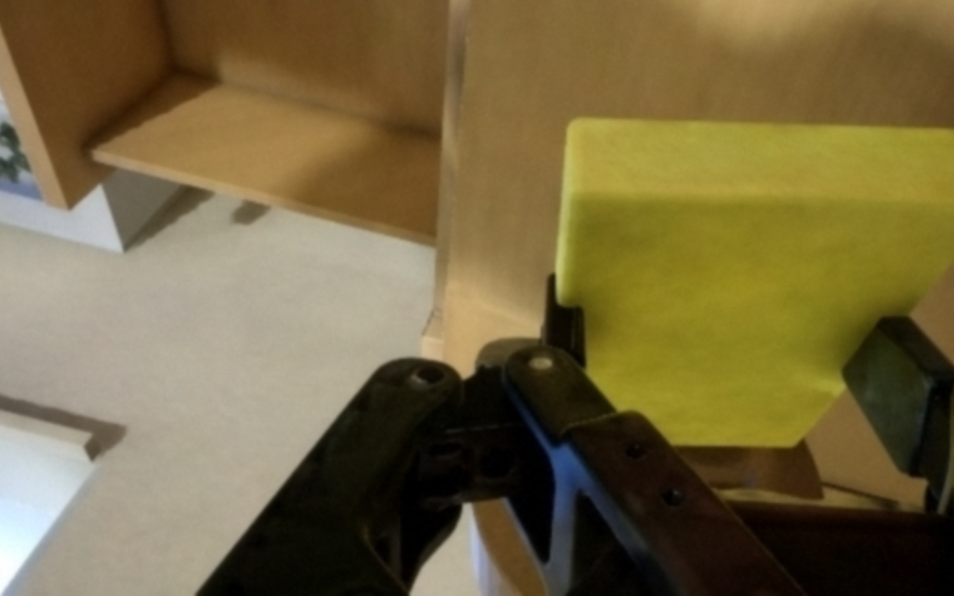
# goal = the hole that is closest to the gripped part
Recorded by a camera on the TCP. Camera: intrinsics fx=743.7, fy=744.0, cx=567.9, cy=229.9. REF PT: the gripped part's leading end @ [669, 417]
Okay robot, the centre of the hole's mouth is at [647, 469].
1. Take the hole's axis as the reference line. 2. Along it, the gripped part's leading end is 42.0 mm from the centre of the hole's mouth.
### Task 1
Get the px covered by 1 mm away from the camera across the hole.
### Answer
2.6
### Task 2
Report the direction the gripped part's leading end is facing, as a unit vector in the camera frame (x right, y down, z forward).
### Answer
[-0.05, 0.59, 0.81]
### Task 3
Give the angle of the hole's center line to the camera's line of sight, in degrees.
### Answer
32.3
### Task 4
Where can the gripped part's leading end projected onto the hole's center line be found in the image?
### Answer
[666, 393]
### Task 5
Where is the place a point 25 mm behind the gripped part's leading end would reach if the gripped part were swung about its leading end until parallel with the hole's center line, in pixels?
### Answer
[684, 362]
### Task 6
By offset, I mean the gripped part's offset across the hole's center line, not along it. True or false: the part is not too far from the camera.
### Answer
True
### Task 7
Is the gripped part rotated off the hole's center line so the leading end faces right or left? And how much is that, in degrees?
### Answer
3.0° left
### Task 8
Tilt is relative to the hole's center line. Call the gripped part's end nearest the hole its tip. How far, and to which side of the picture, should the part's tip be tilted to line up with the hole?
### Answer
3.0° to the right
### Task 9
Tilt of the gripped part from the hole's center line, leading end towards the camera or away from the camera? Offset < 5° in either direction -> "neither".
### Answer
away
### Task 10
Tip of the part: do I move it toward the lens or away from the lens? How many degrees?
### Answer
Toward the lens, 12.1°
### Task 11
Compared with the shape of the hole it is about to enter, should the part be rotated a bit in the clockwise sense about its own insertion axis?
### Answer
Yes
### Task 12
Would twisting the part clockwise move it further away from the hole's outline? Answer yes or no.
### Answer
No
